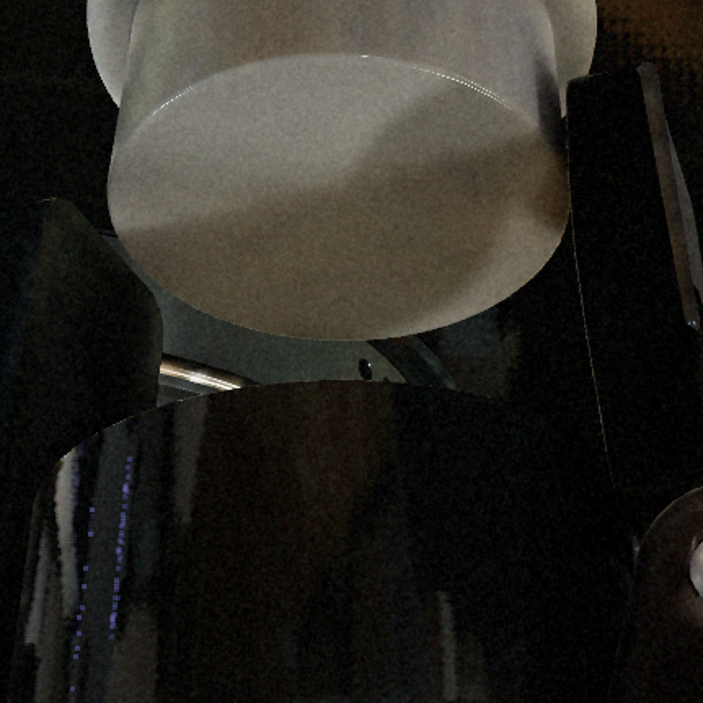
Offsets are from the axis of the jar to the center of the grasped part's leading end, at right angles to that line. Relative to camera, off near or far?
Far

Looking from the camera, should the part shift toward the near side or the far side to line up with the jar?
Near side
